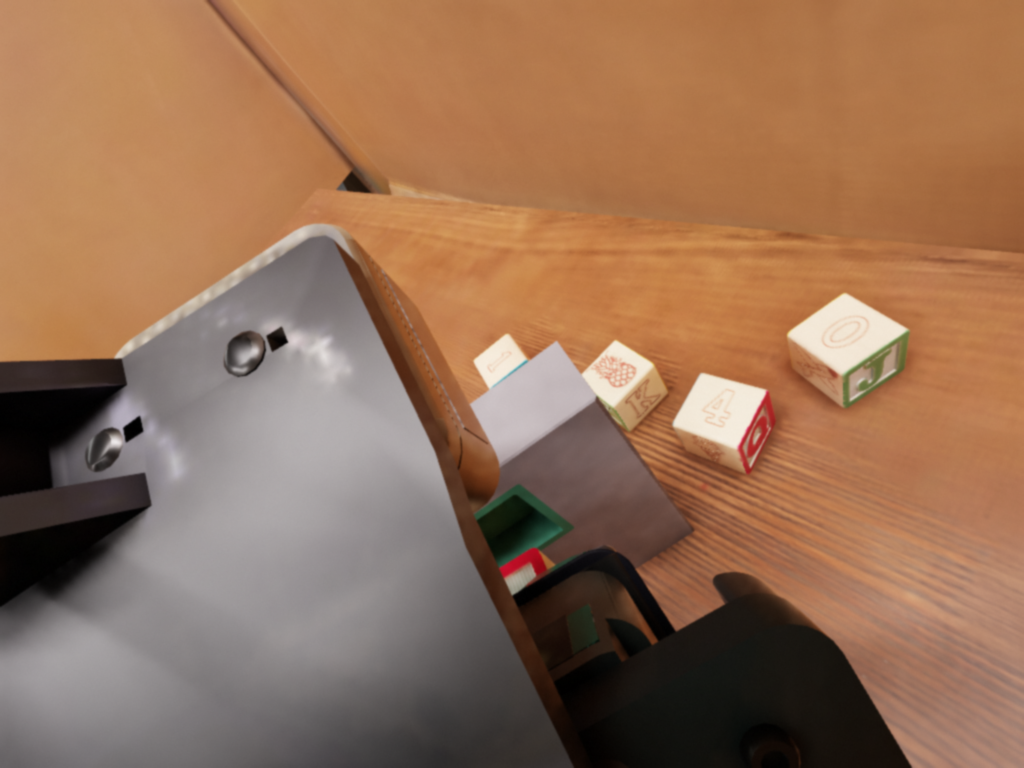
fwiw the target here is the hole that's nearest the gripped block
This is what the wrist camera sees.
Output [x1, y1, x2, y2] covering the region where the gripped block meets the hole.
[340, 410, 630, 700]
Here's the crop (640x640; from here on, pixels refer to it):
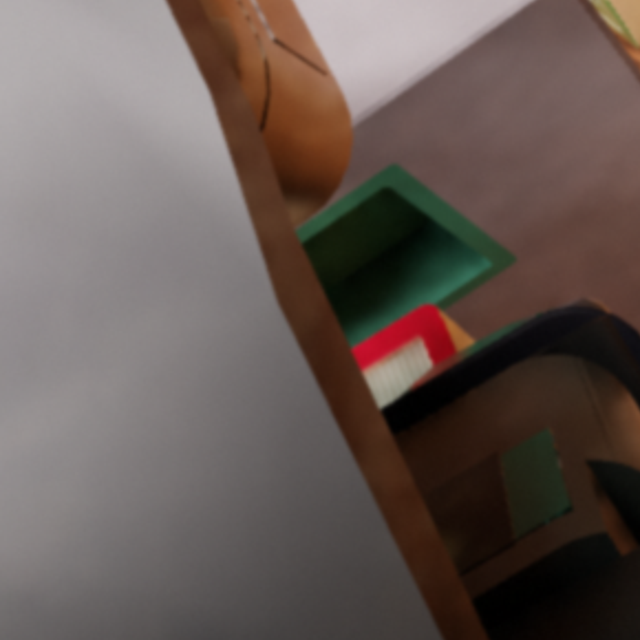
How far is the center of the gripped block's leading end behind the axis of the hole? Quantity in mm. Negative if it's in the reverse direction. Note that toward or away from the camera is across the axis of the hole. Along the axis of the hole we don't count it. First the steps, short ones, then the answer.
Leading end at (390, 388), hole at (351, 290)
Gap along the axis ≈ 15.2 mm
Pushed straight in, it lands at (355, 298)
Its miss has a component of 8.8 px away from the viewer
Scale that way ≈ 3.22 px/mm
Offset = 8.8 / 3.22 = 2.7 mm
=> 2.7
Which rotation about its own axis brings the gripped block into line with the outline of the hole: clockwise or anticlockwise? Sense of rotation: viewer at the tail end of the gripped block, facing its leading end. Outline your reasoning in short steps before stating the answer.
Across its leading end, its midline runs from (306, 440) to (474, 335)
Matched to the hole, that would run from (310, 442) to (471, 333)
So it's rolled about 4° clockwise
=> Anticlockwise
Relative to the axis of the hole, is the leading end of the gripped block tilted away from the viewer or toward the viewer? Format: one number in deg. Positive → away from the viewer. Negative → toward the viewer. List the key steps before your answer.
If it were straight, the gripped block would be seen about 66° from end-on
It's seen about 63° from end-on
Its tail end leans 66 - 63 = 3° toward the viewer, so its leading end points away from the viewer
=> 3
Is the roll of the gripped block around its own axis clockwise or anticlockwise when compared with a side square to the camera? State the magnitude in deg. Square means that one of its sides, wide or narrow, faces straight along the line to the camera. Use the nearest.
Anticlockwise, 17°
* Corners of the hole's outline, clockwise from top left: (189, 320), (386, 184), (494, 264), (322, 379)
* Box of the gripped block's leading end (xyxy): [251, 296, 513, 467]
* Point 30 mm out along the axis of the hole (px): (424, 481)
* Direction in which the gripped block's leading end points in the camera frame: [-0.32, -0.59, 0.74]
